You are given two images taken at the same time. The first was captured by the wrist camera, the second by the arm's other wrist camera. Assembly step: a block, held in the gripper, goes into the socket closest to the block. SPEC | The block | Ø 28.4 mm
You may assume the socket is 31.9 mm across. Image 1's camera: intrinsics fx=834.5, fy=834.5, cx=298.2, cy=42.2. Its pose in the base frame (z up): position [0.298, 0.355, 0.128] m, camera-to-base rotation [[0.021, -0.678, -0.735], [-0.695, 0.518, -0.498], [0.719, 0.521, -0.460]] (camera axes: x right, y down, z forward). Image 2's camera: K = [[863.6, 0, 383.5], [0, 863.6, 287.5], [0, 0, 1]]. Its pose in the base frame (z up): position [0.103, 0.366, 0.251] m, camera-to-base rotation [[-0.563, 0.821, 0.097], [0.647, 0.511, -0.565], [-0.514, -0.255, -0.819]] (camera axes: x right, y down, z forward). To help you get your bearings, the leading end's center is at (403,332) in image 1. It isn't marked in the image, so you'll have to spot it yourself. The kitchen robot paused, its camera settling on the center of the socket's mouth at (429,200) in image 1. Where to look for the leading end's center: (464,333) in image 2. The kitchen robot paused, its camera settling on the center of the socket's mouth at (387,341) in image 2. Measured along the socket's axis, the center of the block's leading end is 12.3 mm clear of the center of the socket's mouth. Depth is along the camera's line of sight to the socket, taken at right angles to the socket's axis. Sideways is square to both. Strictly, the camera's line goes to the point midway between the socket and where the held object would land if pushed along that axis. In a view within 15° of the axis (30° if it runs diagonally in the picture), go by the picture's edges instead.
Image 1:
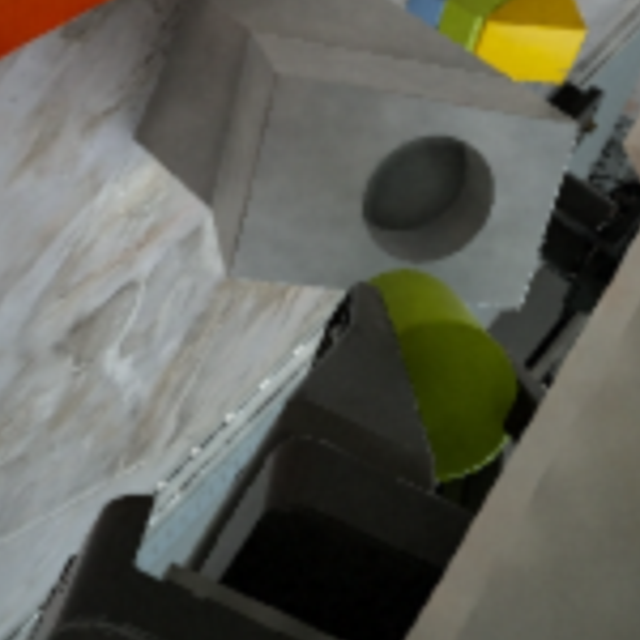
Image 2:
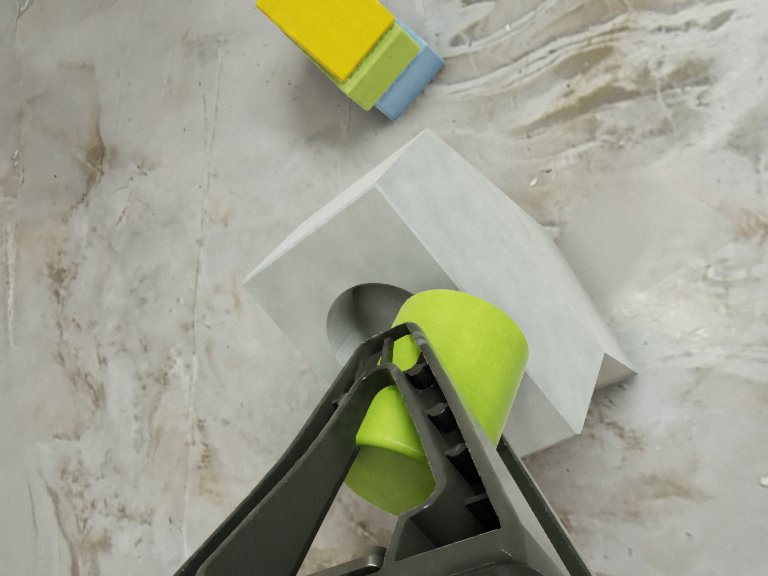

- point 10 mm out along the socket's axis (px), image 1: (445,220)
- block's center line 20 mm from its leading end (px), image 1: (421,365)
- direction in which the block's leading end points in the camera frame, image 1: [-0.05, 0.02, 1.00]
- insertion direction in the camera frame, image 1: [-0.20, -0.26, 0.95]
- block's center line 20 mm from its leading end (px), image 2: (431,410)
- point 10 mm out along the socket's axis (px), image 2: (371,365)
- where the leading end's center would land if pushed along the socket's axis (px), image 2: (480,304)
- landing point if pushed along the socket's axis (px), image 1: (387,301)

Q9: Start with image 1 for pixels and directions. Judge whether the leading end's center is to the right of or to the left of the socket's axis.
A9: left

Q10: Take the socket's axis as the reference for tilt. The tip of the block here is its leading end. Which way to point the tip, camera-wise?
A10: Toward the camera.

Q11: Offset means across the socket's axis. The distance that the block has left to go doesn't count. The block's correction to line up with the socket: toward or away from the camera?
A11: Toward

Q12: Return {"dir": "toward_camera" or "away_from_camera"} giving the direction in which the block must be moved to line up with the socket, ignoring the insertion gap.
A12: {"dir": "toward_camera"}

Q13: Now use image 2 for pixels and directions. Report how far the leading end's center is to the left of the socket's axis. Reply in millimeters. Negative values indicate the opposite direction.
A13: -13.6

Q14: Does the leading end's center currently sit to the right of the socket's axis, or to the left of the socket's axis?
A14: right
